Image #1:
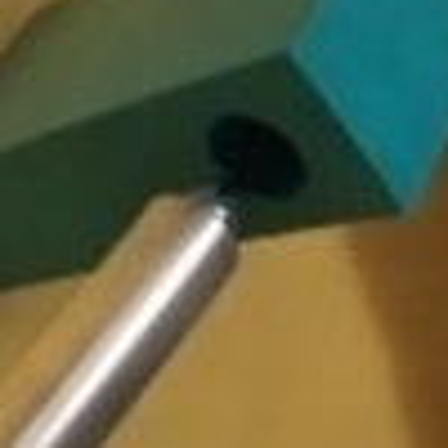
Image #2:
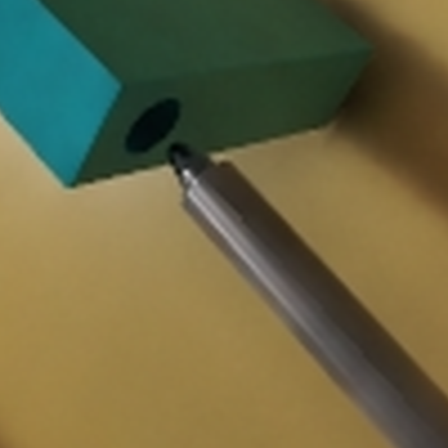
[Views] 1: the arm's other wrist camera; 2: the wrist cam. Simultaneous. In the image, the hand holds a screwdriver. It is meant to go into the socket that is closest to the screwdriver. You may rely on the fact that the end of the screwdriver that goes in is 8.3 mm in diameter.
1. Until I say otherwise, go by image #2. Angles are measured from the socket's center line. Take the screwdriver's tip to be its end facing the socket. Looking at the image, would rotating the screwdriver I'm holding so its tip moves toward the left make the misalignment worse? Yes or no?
No
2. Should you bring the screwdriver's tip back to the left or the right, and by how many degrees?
The left, 2°
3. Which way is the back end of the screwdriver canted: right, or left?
It's canted left.
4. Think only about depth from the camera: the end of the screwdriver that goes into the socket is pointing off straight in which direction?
Toward the camera
